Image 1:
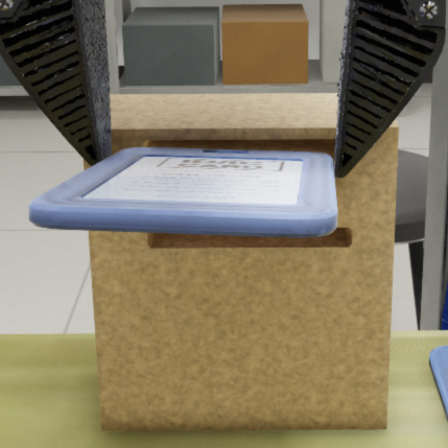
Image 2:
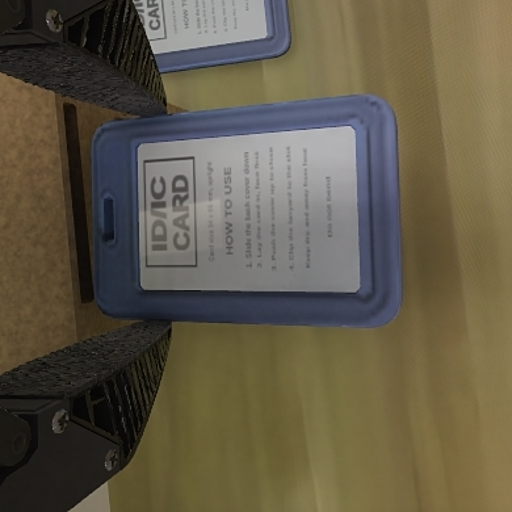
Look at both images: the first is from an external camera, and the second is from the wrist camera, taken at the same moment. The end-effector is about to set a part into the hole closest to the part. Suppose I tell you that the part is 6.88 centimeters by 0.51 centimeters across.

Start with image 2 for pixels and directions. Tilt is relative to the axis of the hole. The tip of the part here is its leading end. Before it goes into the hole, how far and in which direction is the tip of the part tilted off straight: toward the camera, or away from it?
12° away from the camera
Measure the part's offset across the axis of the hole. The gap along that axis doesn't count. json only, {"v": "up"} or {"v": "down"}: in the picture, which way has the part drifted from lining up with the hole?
{"v": "down"}
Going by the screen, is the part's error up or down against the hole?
The error is down on the screen.
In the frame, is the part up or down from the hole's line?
It's down from the line in the frame.
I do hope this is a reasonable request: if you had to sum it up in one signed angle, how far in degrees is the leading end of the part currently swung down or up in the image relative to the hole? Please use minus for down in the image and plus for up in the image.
+3°
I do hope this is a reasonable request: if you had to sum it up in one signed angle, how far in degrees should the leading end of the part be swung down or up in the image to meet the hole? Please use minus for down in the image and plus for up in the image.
-3°
